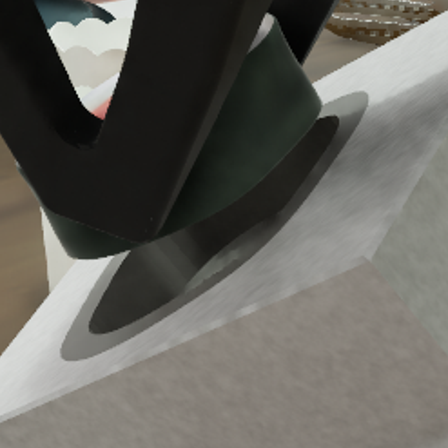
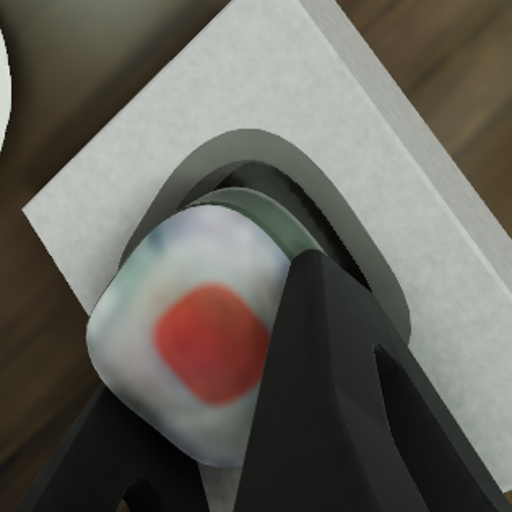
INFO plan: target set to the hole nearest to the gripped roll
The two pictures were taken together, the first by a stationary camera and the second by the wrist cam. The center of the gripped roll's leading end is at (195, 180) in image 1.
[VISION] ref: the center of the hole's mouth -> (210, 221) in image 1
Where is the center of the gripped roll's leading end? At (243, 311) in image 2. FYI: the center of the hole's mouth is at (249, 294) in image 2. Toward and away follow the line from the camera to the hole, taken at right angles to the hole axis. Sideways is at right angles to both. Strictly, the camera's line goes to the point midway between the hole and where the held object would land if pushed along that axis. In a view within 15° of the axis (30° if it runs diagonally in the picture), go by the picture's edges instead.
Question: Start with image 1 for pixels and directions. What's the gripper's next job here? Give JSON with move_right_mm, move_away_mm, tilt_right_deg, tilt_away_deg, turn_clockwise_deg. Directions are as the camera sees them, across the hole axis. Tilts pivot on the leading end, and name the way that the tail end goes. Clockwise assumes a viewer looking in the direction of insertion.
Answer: {"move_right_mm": -1.8, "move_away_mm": 0.9, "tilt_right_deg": -10, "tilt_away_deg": 3, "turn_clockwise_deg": 0}
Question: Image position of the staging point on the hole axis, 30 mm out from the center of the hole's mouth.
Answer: (60, 41)
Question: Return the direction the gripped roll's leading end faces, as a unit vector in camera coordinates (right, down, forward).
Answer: [0.47, 0.84, 0.27]
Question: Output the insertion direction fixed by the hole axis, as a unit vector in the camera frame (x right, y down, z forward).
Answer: [0.62, 0.75, 0.23]
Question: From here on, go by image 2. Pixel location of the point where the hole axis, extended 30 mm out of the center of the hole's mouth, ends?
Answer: (139, 351)
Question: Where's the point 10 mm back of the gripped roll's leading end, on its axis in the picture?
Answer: (221, 335)
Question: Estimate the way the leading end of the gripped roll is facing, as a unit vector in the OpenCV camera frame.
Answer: [0.27, -0.21, 0.94]
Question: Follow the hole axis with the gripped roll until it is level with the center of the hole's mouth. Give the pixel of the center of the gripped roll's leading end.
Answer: (259, 302)
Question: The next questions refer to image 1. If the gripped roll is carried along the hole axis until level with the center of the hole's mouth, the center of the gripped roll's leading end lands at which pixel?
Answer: (222, 213)
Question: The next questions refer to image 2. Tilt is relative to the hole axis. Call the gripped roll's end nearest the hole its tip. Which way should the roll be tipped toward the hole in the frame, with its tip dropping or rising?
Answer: dropping
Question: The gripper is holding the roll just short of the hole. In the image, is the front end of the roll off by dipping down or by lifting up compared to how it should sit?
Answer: up
